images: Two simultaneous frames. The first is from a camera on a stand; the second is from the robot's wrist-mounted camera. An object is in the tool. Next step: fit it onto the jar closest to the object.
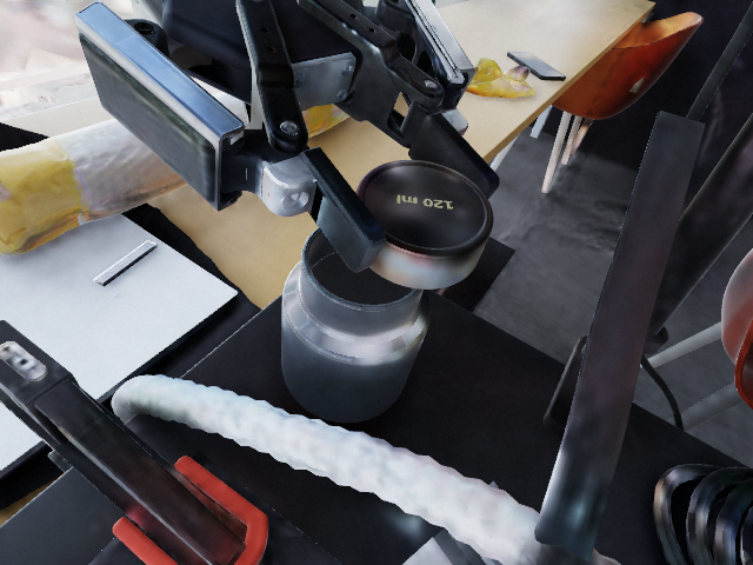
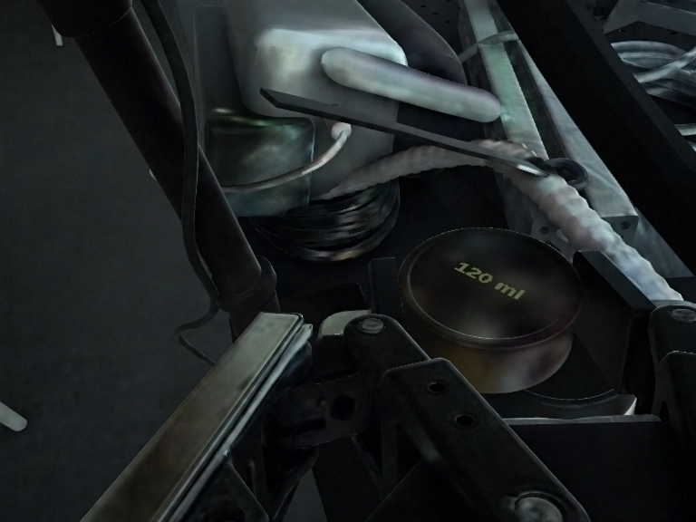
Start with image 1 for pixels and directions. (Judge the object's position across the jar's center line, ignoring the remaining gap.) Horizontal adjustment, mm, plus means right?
-15.4 mm
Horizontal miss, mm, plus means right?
15.4 mm
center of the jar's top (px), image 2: (558, 335)
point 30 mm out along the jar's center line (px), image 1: (381, 183)
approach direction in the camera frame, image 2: [0.11, 0.77, 0.63]
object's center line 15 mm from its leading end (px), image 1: (424, 205)
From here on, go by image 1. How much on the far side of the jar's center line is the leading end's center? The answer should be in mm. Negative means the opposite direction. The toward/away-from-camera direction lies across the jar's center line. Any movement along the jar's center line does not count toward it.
+13.5
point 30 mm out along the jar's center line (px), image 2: (571, 250)
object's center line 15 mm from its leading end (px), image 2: (488, 284)
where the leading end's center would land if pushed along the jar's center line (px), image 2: (482, 332)
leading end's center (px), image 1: (415, 237)
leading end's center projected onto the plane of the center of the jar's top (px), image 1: (414, 243)
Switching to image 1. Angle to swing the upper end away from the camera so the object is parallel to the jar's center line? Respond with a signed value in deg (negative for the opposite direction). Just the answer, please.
+4
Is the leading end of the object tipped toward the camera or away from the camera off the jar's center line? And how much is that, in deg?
away, 4 deg
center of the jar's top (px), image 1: (366, 256)
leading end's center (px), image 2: (482, 325)
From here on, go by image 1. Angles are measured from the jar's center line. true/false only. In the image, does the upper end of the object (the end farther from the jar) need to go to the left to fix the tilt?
false
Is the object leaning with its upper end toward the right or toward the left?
Its upper end is leaning toward the left.
